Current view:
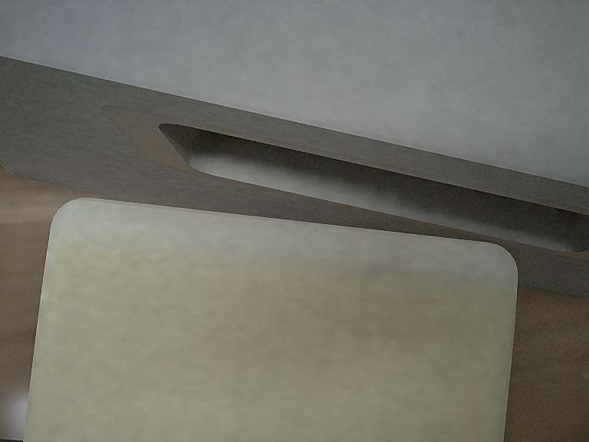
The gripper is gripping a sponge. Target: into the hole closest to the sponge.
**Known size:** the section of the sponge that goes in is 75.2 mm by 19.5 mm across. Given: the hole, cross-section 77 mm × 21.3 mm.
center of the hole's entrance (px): [389, 194]
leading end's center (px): [301, 222]
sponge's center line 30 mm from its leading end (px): [281, 405]
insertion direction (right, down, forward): [0.20, -0.95, 0.25]
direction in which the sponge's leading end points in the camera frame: [0.11, -0.99, 0.05]
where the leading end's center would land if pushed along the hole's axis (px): [310, 178]
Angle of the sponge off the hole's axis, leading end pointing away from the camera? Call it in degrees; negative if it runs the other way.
-12
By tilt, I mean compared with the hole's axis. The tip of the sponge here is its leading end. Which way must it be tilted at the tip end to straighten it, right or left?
right
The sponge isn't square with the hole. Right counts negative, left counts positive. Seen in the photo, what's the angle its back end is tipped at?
-5°
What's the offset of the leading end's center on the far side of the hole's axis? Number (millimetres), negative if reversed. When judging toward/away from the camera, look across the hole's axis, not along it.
-1.0
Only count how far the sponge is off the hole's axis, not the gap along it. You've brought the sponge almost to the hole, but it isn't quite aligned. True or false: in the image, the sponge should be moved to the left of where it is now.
False
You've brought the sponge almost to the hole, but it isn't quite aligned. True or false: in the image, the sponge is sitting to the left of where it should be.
True
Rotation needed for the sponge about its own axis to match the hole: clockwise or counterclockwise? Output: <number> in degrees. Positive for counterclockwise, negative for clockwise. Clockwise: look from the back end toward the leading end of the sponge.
2
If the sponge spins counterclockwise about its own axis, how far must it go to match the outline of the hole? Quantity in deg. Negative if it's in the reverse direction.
2
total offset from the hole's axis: 13.7 mm
